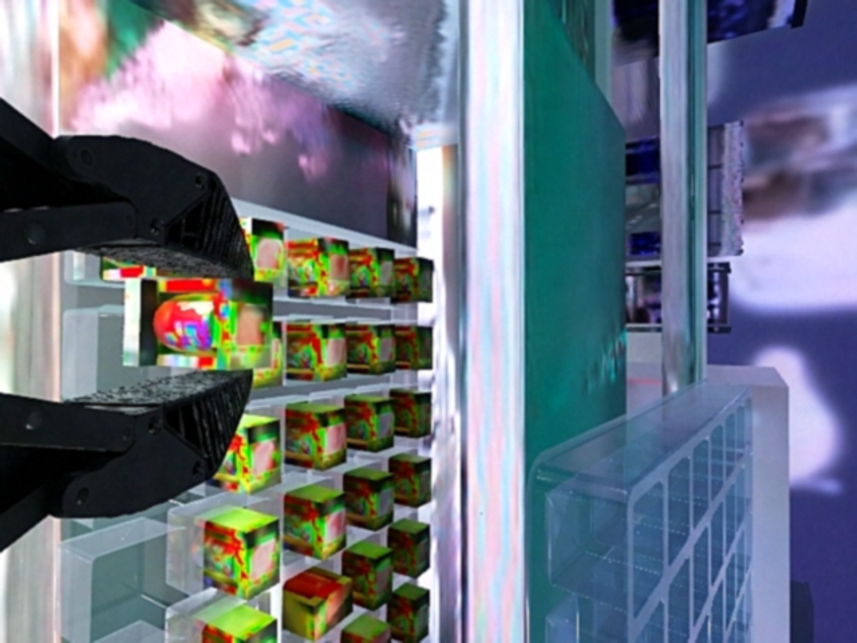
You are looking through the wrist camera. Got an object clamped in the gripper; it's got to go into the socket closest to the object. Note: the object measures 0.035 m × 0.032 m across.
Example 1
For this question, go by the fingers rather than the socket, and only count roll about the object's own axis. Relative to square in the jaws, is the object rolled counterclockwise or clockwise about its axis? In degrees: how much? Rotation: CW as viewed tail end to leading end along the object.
1 degree clockwise
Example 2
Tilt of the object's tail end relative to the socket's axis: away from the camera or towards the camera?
Away
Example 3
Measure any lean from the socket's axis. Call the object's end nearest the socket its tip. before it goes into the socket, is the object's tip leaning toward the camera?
yes
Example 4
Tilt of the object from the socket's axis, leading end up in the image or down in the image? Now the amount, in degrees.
0 degrees
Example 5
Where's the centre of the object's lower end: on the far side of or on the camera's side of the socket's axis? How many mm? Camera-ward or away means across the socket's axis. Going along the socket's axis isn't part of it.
2 mm to the camera's side
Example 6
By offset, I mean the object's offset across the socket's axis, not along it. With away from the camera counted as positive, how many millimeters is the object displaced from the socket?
-2 mm
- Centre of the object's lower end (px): x=159, y=323
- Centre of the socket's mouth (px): x=148, y=355
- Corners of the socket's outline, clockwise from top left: x=98, y=304, x=193, y=309, x=191, y=398, x=95, y=409
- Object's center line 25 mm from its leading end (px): x=201, y=323
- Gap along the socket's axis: 10 mm
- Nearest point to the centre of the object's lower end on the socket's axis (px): x=162, y=355
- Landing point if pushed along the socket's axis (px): x=144, y=323
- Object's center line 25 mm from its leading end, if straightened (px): x=197, y=322
